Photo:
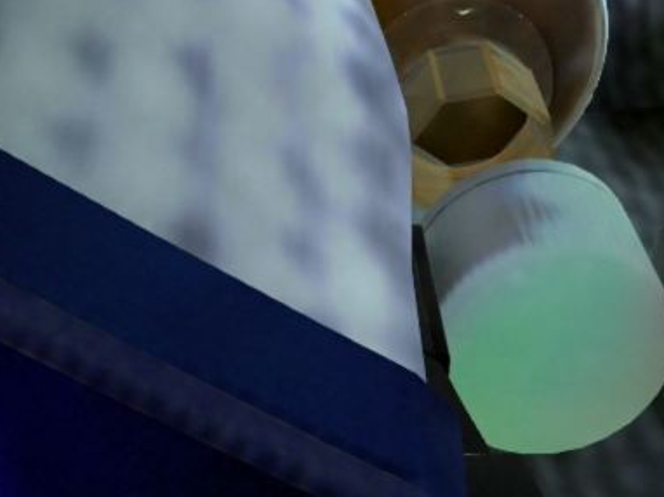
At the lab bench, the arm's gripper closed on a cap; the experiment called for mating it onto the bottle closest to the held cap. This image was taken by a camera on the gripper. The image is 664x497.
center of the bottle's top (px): [478, 160]
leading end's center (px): [518, 259]
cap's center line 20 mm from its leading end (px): [539, 345]
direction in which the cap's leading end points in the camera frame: [0.00, -0.58, 0.82]
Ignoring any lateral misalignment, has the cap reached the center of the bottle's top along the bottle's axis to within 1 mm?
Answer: no
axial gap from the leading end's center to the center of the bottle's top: 38.2 mm
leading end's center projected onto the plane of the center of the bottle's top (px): [487, 144]
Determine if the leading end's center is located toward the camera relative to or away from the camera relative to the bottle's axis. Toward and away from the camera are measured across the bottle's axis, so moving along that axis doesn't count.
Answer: toward
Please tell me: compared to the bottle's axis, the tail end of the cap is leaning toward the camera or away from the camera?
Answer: away
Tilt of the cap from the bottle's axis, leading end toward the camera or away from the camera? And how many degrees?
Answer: toward, 4°
